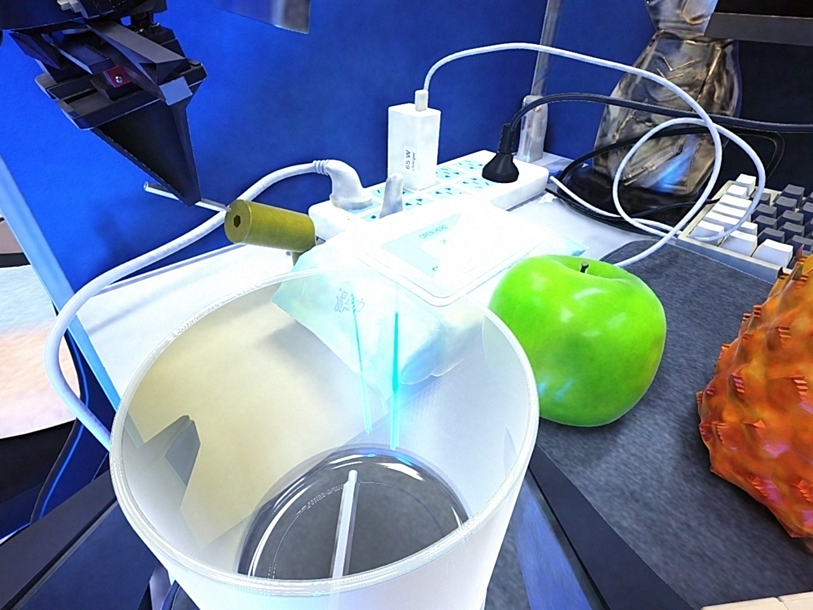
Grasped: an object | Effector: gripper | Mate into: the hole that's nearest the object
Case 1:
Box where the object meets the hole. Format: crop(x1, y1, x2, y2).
crop(170, 160, 270, 260)
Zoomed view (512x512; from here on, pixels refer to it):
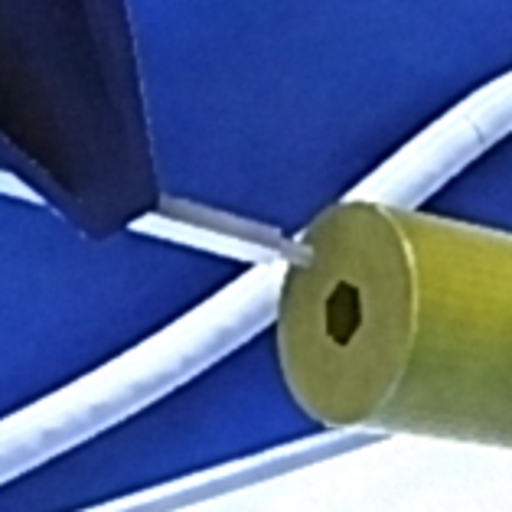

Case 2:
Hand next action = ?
Swing the object's tail end 4 deg toward the bottom of the picture and 6 deg nearer to the camera, pivoting on its leading end. Shift the object 6.1 mm toward the bottom of the picture and 4.5 mm nearer to the camera. Then push it straight in.
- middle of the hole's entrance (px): (343, 313)
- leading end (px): (309, 256)
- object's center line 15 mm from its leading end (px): (193, 223)
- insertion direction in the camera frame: [0.56, 0.00, 0.83]
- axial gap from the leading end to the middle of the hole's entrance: 2.8 mm
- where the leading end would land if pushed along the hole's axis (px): (329, 261)
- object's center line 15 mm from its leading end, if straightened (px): (198, 233)
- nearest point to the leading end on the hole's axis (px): (323, 309)
